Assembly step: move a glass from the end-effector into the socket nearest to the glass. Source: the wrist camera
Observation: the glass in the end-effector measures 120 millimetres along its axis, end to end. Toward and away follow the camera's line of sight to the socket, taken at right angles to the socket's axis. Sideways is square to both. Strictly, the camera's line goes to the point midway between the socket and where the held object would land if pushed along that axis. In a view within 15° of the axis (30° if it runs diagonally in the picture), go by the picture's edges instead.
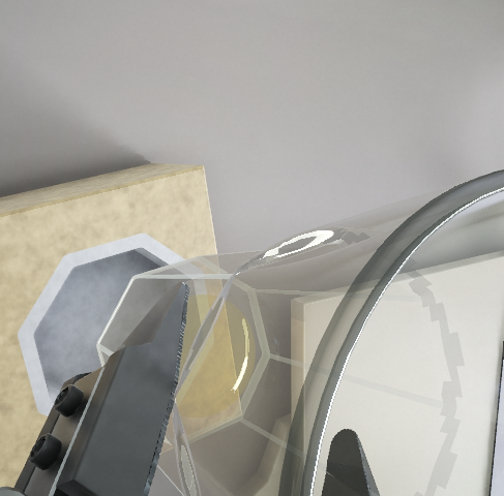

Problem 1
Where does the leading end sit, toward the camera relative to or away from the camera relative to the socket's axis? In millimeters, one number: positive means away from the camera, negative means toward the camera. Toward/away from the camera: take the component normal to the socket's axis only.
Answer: 9

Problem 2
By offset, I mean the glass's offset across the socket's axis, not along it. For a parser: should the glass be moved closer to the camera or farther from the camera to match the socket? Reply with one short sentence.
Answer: It should be moved closer to the camera.

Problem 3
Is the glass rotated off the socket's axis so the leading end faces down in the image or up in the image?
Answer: Down

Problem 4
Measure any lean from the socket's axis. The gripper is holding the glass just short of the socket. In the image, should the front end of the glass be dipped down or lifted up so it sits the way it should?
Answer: up

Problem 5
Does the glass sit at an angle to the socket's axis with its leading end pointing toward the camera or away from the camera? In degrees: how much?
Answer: Away, 9°

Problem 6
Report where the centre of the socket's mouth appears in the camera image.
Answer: (125, 337)

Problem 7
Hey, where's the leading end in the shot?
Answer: (186, 349)

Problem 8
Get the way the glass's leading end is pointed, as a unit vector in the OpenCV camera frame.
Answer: [-0.40, 0.01, 0.92]

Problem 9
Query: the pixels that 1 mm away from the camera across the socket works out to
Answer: 2.4

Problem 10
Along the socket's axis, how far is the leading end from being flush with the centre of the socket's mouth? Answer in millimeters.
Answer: 24 mm

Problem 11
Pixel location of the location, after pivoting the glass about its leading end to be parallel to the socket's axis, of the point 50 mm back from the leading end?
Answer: (280, 412)

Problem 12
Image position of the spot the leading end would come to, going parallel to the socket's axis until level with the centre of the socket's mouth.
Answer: (156, 329)
